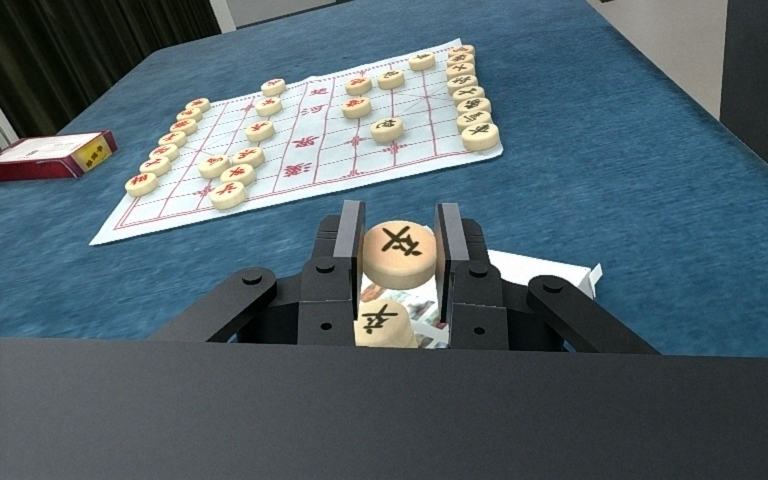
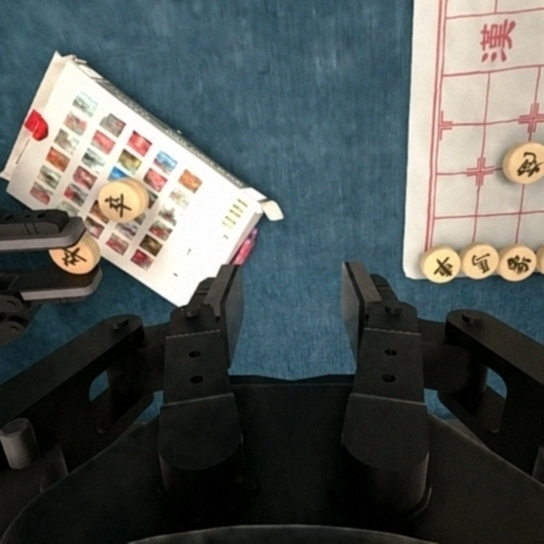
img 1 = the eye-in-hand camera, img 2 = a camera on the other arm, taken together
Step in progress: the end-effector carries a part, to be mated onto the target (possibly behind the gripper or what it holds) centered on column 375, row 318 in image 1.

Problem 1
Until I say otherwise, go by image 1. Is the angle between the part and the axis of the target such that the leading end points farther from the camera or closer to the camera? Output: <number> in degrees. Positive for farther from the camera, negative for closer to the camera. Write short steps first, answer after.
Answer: Leading end at (398,265)
10 mm back along its center line: (399,242)
If it were straight, that would be at (391,241)
The difference has a component of 3.1 px closer to the camera
At about 1.69 px/mm, that's 3.1 / 1.69 = 1.8 mm
Its tail end leans asin(1.8 / 10) = 10° that way, so its leading end points farther from the camera
So: 10

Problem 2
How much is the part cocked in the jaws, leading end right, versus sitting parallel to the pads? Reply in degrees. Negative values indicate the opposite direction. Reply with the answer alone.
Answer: 0

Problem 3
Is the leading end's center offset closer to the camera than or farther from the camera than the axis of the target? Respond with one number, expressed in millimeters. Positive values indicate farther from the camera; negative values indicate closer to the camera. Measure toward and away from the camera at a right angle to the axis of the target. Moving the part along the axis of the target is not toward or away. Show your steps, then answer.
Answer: Image 1: leading end at (398,265), target at (375,318)
Image 2: leading end at (79,246), target at (118,203)
Let g be the gap along the axis, d the offset away from image 1's camera, and s the offset to the right in image 1
s ≈ 13.6 mm
In image 1 it looks 14.2 mm out along the axis: 0.77 g + 0.63 d - 0.02 s = 14.2
In image 2 it looks 30.2 mm out along the axis: 0.42 g - 0.88 d + 0.21 s = 30.2
Solving: g = 31.8 mm, d = -15.9 mm
So: -15.9

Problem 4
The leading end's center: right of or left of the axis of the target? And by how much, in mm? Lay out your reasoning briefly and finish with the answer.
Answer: Leading end at (398,265), target at (375,318)
Gap along the axis ≈ 31.8 mm
Pushed straight on, it lands at (418,334)
Its miss has a component of 36.6 px right
Scale that way ≈ 2.68 px/mm
Offset = 36.6 / 2.68 = 13.7 mm
So: 13.7 mm right

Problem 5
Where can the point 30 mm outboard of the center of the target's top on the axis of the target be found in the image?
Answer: (354,256)

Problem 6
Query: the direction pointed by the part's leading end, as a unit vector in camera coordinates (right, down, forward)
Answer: [-0.01, 0.75, 0.66]

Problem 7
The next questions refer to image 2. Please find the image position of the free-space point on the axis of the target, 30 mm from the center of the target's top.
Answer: (97,215)

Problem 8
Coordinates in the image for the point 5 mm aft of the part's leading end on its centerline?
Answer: (75,251)

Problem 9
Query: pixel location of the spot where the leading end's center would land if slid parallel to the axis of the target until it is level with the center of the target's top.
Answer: (103,230)

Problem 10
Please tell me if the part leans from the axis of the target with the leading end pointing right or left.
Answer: Right

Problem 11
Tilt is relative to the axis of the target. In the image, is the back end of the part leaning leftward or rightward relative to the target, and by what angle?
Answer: Leftward, 7°
